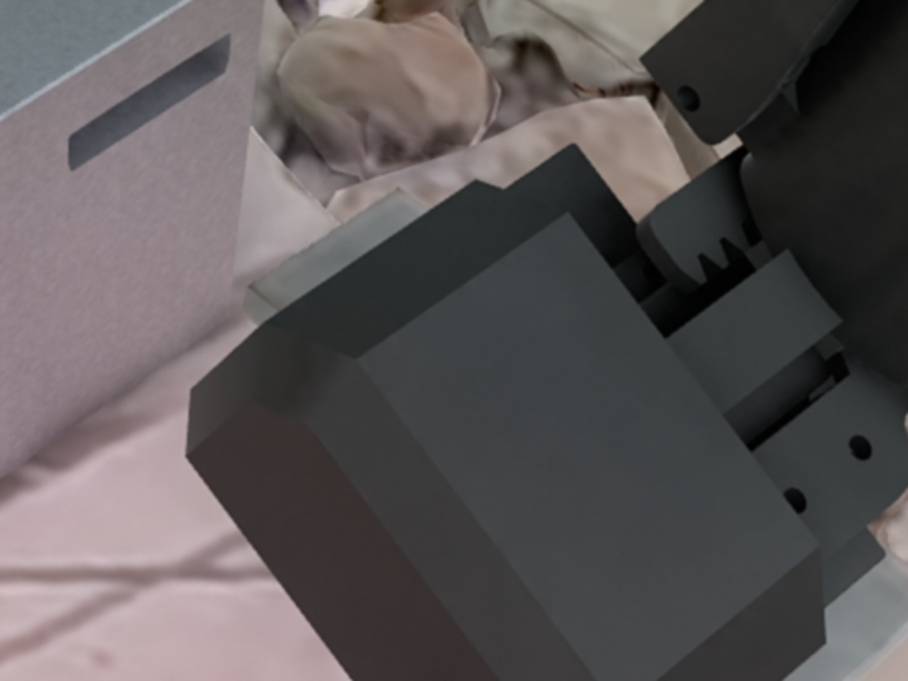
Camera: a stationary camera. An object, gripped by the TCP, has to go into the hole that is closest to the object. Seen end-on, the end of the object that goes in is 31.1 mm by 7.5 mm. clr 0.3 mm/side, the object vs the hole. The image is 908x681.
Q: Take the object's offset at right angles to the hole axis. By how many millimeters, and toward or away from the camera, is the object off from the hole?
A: 3 mm away from the camera.
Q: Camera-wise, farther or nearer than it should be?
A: Farther
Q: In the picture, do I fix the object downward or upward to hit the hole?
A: Fix it upward in the picture.
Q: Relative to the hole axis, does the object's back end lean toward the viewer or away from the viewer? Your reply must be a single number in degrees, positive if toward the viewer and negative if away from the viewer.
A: -1.1
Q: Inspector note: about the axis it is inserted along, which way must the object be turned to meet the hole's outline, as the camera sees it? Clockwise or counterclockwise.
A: counterclockwise
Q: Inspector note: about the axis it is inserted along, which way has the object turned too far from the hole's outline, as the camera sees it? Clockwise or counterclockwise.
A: clockwise
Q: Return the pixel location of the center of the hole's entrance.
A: [150, 102]
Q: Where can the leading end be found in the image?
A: [318, 249]
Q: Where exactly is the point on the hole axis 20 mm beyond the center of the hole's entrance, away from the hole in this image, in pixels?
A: [250, 180]
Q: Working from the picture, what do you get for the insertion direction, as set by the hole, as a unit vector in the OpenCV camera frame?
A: [-0.71, -0.56, 0.42]
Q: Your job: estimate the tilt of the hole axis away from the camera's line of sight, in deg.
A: 61.8°
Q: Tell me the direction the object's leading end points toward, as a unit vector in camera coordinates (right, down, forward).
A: [-0.72, -0.56, 0.40]
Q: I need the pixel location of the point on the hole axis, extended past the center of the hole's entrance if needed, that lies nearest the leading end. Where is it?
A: [319, 235]
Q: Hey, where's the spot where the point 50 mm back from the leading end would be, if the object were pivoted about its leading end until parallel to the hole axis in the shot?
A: [587, 461]
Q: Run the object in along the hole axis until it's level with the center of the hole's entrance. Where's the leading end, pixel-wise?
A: [150, 116]
